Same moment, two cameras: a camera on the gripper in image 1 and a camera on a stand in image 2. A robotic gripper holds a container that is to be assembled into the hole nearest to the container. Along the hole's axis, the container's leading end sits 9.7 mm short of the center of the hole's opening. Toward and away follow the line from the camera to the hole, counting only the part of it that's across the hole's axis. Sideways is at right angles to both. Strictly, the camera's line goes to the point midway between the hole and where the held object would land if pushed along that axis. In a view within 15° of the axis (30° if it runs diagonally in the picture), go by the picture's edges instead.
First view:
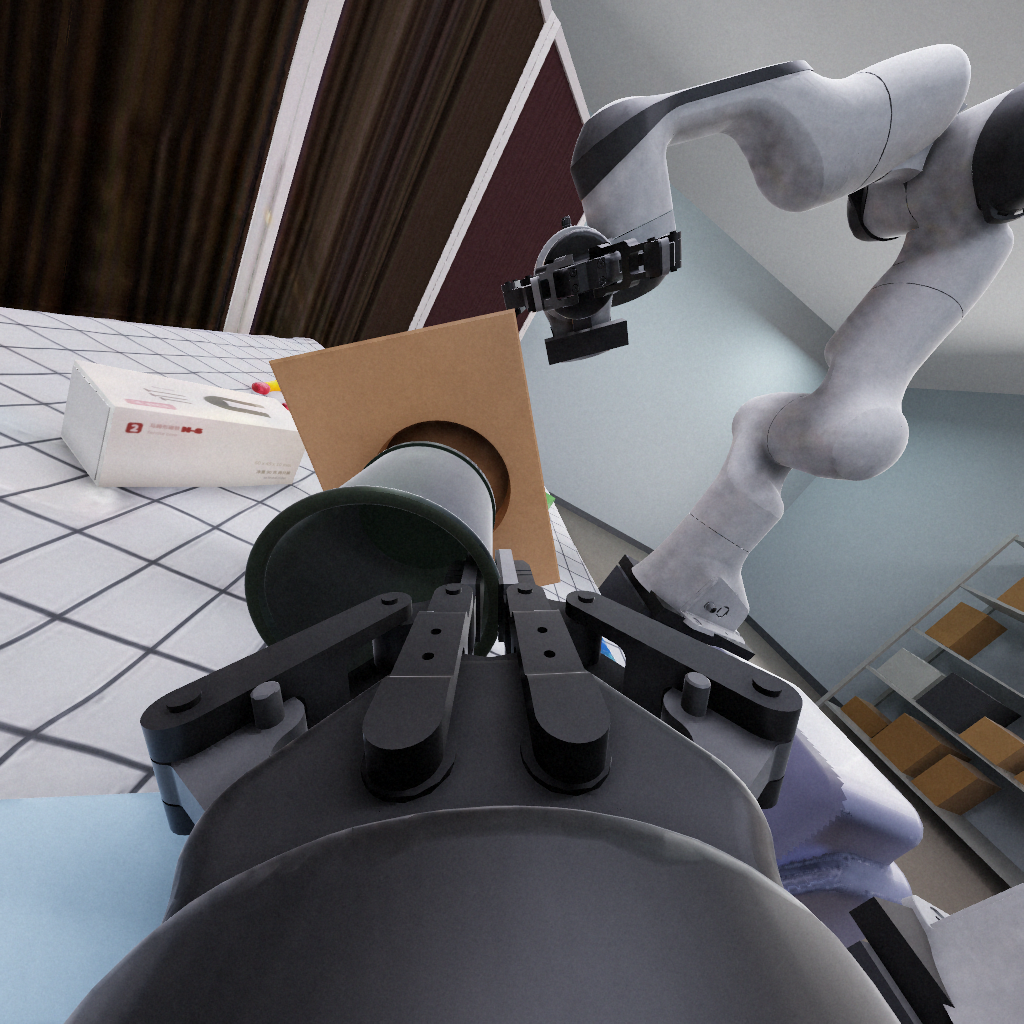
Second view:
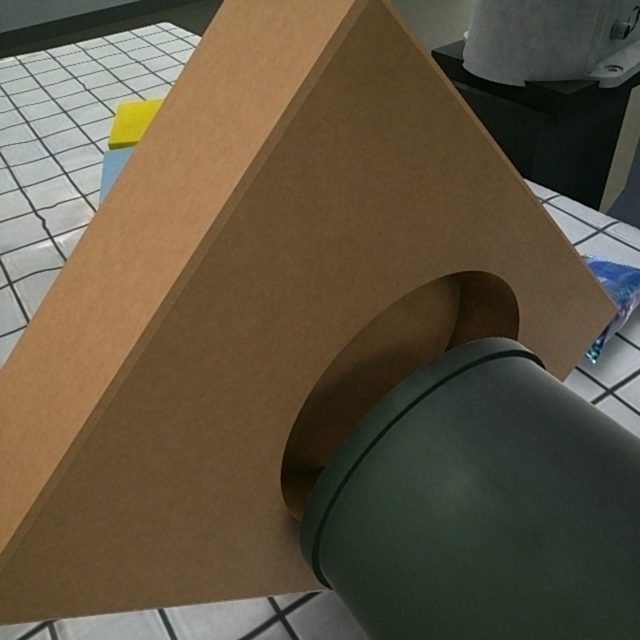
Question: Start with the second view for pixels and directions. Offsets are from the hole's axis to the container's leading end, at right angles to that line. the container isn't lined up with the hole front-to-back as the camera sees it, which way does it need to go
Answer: forward, toward the camera
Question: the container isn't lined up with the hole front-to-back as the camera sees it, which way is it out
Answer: back, away from the camera
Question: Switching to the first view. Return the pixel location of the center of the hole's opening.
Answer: (441, 491)
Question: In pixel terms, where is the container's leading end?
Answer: (426, 510)
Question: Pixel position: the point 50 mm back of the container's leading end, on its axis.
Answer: (407, 549)
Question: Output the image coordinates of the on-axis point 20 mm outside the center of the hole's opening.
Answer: (437, 502)
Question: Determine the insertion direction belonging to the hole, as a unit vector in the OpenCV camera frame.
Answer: [-0.07, -0.38, 0.92]
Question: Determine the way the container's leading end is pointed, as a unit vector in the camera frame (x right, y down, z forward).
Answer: [-0.05, -0.37, 0.93]
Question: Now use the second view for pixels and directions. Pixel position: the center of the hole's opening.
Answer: (411, 409)
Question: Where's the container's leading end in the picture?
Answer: (425, 463)
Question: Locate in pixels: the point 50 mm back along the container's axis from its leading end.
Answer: (576, 614)
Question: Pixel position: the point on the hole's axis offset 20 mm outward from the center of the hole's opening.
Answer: (464, 456)
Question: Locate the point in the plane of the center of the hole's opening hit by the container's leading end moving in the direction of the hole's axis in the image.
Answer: (402, 441)
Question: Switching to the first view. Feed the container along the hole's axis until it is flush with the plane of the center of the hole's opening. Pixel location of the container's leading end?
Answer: (428, 504)
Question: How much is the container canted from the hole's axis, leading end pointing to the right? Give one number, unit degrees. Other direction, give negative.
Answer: 1
